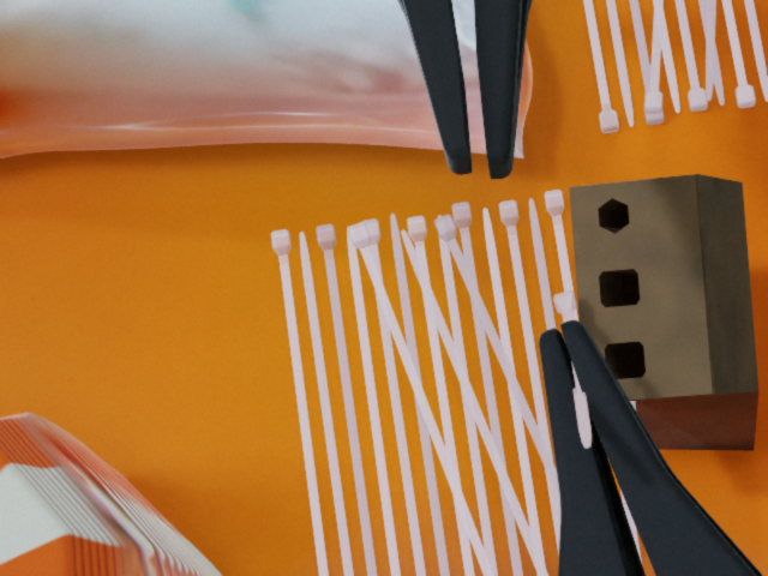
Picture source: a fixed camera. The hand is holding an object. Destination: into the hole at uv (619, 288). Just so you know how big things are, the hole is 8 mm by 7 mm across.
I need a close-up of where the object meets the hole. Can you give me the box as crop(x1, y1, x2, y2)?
crop(490, 130, 690, 330)
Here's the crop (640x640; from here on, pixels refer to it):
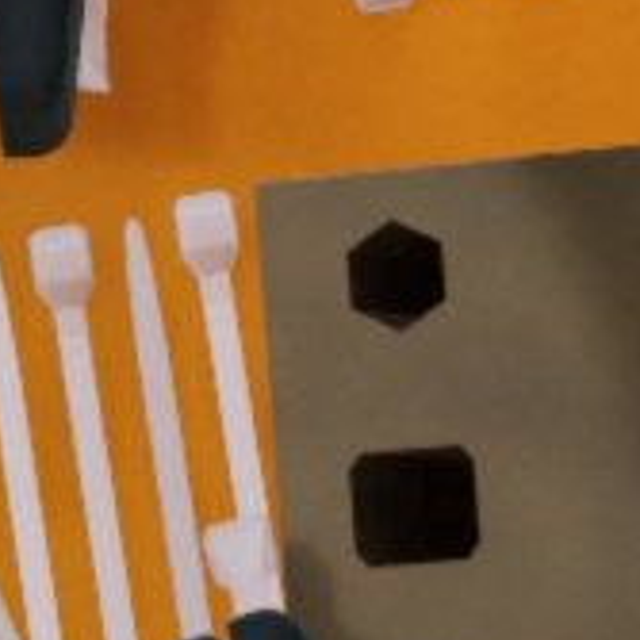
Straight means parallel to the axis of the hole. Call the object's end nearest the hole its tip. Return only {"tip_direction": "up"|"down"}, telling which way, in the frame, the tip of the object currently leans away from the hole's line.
{"tip_direction": "up"}
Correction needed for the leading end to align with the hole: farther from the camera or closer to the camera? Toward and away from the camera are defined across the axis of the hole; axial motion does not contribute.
Closer
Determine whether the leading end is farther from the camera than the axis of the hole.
Yes
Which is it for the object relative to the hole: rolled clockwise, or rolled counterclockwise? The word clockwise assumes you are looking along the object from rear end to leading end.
Counterclockwise
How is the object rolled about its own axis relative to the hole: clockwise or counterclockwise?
Counterclockwise
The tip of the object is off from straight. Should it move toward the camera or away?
toward
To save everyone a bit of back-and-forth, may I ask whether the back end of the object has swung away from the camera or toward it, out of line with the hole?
Toward
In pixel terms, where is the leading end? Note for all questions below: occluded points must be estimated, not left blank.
(239, 541)
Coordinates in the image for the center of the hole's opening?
(414, 506)
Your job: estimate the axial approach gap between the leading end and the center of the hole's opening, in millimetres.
5 mm
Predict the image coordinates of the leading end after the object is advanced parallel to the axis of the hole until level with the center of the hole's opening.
(262, 542)
